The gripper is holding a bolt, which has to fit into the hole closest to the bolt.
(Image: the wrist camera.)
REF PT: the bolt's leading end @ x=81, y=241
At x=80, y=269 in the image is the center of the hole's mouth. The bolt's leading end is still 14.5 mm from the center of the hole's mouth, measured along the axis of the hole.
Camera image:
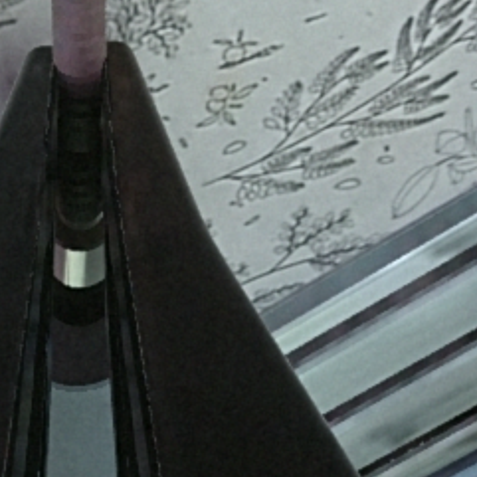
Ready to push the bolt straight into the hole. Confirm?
Not yet. Shift the bolt 5.5 mm away from the viewer. Then push it straight in.
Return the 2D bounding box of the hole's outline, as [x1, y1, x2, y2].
[37, 220, 124, 326]
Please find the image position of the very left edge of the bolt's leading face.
x=42, y=245
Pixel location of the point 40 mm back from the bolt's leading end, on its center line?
x=79, y=34
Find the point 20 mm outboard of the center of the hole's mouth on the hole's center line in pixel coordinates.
x=76, y=181
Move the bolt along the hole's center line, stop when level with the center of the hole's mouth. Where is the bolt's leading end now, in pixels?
x=84, y=307
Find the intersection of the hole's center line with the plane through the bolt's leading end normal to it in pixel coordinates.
x=78, y=205
